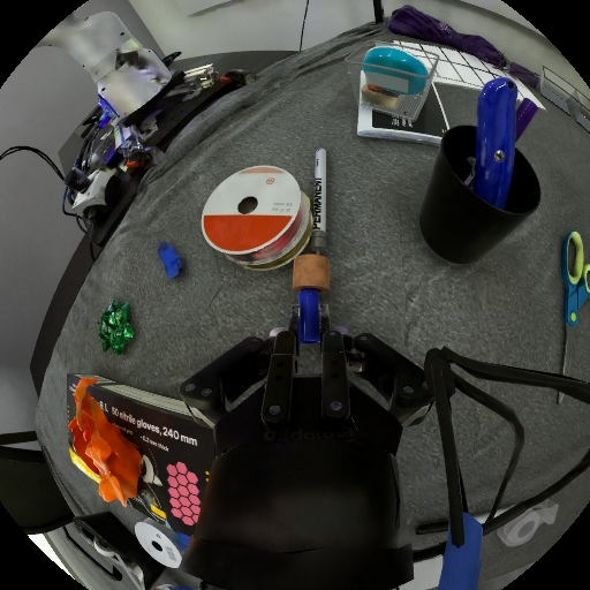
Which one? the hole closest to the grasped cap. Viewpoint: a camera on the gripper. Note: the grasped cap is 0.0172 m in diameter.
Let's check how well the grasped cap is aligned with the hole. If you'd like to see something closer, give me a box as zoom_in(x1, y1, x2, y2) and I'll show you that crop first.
zoom_in(240, 250, 360, 370)
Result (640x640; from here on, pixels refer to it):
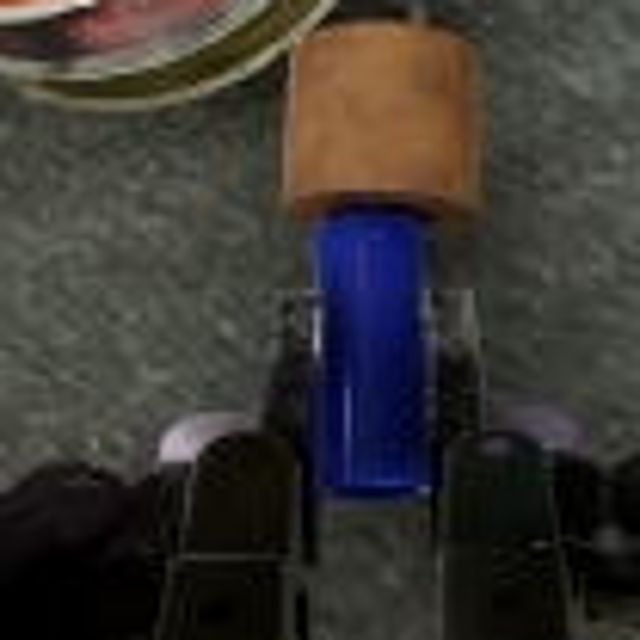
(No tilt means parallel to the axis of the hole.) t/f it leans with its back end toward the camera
true
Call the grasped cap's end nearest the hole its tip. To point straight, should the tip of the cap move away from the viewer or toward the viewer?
toward
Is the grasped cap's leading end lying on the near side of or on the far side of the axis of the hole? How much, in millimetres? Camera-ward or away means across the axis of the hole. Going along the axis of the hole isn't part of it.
Hard to tell from this view: somewhere between 4.0 mm to the near side and 12.0 mm to the far side. I'd look again from closer, or from another side.
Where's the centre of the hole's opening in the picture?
[380, 217]
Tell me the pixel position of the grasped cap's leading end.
[367, 229]
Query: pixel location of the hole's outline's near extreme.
[381, 201]
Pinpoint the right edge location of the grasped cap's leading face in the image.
[423, 228]
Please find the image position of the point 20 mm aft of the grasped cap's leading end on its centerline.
[371, 356]
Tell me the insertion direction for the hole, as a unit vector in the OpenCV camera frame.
[0.04, -0.97, 0.24]
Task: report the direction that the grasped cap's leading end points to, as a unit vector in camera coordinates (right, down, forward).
[-0.02, -0.94, 0.33]
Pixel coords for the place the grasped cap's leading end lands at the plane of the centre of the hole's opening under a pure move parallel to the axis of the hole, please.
[367, 220]
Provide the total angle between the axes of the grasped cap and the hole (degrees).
6 degrees
